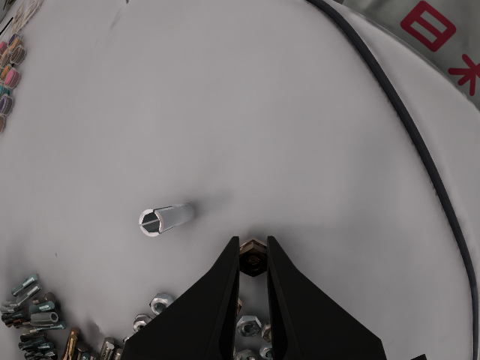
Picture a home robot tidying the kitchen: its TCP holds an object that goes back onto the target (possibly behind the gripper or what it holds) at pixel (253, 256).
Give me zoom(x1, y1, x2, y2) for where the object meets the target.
zoom(210, 210, 310, 310)
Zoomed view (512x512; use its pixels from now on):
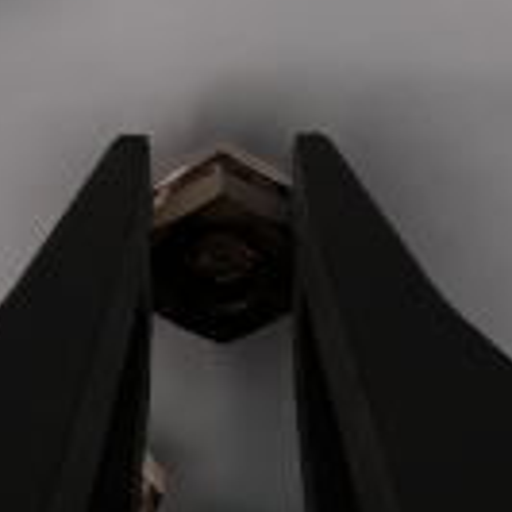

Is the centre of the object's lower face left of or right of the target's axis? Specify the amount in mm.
0.0 mm

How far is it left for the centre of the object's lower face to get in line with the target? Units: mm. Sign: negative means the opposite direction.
0.0

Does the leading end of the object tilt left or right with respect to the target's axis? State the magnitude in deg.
Right, 1°

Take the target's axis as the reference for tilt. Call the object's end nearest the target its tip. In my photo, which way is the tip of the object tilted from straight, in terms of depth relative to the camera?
Toward the camera

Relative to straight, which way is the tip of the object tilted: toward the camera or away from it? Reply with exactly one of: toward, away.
toward

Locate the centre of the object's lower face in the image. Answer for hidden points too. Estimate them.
(222, 244)

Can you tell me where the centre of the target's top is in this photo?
(222, 236)

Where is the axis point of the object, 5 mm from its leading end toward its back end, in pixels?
(222, 265)

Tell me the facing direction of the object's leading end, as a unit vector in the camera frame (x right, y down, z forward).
[0.05, -0.08, 1.00]

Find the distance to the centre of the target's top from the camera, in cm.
12.0 cm

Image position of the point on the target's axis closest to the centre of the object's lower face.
(222, 240)

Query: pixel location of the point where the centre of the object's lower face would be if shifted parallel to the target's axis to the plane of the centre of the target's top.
(221, 240)
